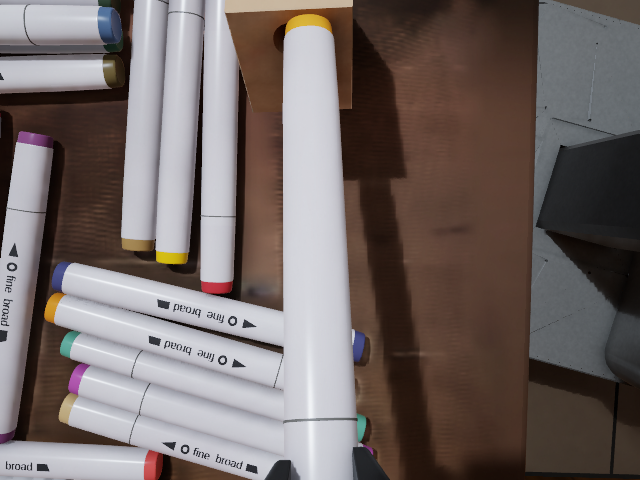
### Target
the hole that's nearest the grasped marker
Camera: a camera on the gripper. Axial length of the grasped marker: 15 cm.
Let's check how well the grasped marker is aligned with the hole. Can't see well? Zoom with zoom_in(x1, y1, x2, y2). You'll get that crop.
zoom_in(140, 0, 410, 270)
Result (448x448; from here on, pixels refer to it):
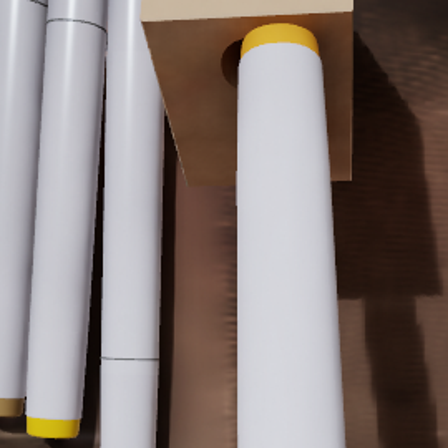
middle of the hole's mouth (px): [265, 66]
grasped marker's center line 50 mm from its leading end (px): [286, 280]

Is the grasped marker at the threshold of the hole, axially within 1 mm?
yes
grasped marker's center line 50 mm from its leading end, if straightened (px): [279, 280]

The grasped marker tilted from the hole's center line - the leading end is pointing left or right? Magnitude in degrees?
left, 1 degree

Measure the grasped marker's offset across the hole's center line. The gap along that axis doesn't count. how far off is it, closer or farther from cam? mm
closer, 5.4 mm

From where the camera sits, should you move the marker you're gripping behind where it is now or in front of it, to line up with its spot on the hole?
Behind
